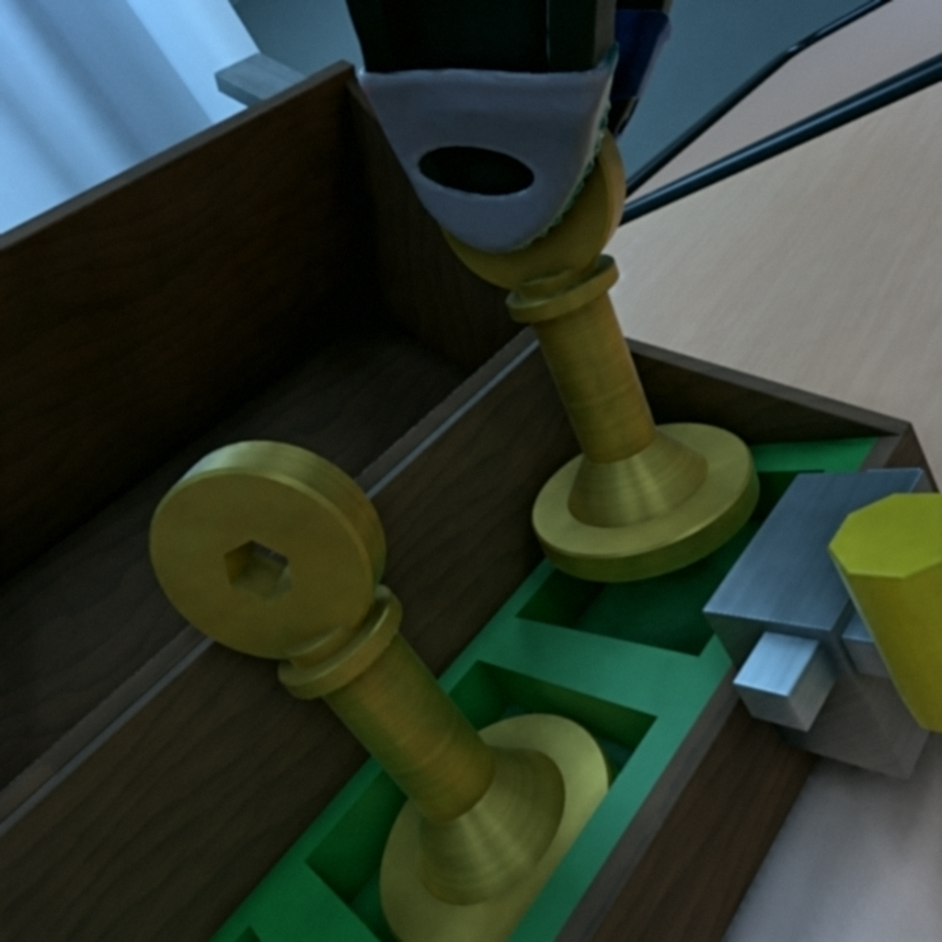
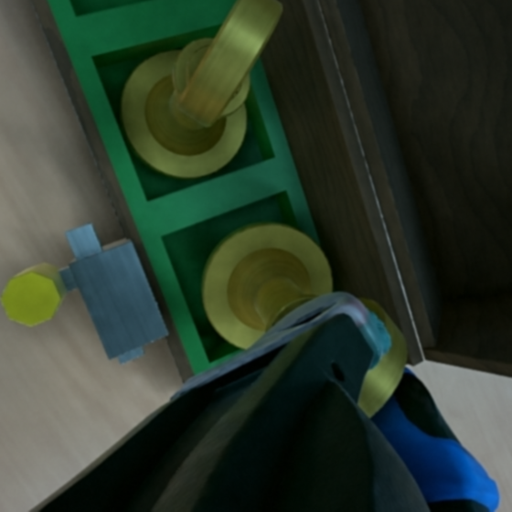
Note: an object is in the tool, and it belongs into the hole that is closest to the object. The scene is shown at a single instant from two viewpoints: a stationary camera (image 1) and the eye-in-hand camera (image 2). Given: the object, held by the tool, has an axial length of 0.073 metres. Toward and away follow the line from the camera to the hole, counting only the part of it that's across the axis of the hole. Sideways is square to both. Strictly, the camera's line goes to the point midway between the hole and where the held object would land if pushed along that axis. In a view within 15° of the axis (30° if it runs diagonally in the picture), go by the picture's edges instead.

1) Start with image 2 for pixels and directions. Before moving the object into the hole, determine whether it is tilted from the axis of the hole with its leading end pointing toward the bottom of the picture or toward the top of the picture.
Up
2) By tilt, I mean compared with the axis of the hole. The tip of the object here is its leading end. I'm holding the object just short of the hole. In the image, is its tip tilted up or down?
Up
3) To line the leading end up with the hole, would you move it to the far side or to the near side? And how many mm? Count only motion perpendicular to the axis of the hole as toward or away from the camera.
Near side, 5 mm
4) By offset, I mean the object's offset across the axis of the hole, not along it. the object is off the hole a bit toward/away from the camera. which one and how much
away, 5 mm
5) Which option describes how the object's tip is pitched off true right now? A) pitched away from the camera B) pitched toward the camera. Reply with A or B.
A
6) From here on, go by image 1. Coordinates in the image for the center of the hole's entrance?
[660, 547]
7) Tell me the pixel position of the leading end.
[645, 509]
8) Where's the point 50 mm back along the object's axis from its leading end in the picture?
[548, 252]
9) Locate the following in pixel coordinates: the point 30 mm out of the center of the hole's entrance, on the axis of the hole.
[580, 412]
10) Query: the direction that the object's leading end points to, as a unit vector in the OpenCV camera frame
[0.40, 0.81, 0.42]
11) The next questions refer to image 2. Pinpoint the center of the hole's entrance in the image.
[248, 275]
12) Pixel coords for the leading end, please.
[265, 285]
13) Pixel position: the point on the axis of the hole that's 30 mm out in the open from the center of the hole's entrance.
[281, 289]
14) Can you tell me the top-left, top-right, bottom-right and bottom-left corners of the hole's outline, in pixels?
[159, 235], [286, 189], [326, 310], [209, 364]
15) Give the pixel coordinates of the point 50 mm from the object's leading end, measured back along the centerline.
[314, 345]
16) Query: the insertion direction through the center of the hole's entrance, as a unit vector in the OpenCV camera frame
[-0.31, -0.06, 0.95]
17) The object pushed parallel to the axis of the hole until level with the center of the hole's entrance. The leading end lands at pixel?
[259, 282]
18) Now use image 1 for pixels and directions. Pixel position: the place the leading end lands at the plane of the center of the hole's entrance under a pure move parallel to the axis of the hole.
[659, 533]
